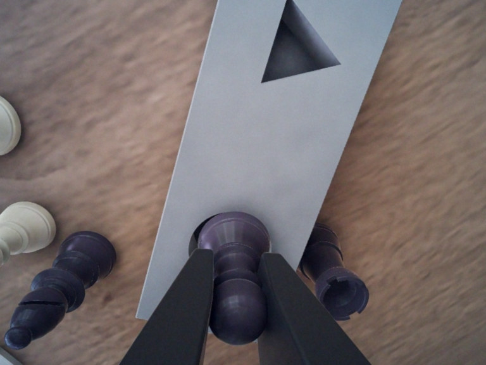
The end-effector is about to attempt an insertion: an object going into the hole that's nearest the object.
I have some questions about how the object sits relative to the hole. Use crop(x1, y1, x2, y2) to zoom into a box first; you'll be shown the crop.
crop(150, 135, 380, 365)
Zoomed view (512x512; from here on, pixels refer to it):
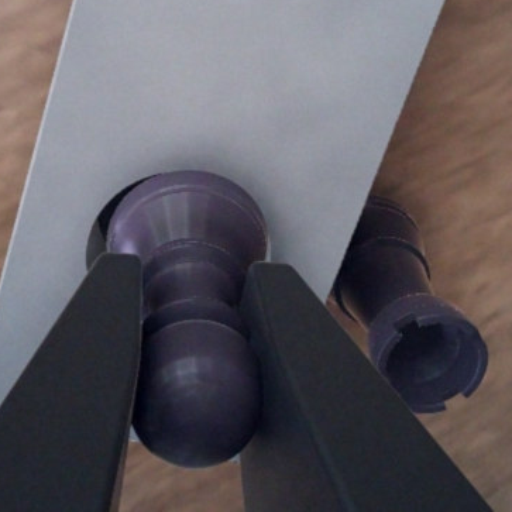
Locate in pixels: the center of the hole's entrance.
[179, 258]
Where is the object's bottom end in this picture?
[187, 242]
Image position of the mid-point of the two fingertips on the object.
[177, 292]
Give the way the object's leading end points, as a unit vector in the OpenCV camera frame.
[-0.05, -0.32, 0.94]
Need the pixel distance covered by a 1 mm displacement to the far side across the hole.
6.9
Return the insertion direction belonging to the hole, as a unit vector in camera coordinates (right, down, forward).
[-0.07, -0.26, 0.96]
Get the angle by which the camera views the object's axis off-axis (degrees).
30 degrees
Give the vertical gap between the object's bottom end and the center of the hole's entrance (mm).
3.1 mm
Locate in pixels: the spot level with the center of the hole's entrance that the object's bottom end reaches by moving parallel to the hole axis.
[186, 231]
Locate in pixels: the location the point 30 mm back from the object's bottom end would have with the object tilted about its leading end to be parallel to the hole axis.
[202, 410]
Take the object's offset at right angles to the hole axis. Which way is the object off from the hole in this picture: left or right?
right
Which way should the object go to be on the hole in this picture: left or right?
left
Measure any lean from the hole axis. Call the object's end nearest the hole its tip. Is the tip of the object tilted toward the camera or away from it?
toward
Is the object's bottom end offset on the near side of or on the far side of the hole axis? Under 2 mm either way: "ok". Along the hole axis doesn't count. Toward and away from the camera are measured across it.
near side
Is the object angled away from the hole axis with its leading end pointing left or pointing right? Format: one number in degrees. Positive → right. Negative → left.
1
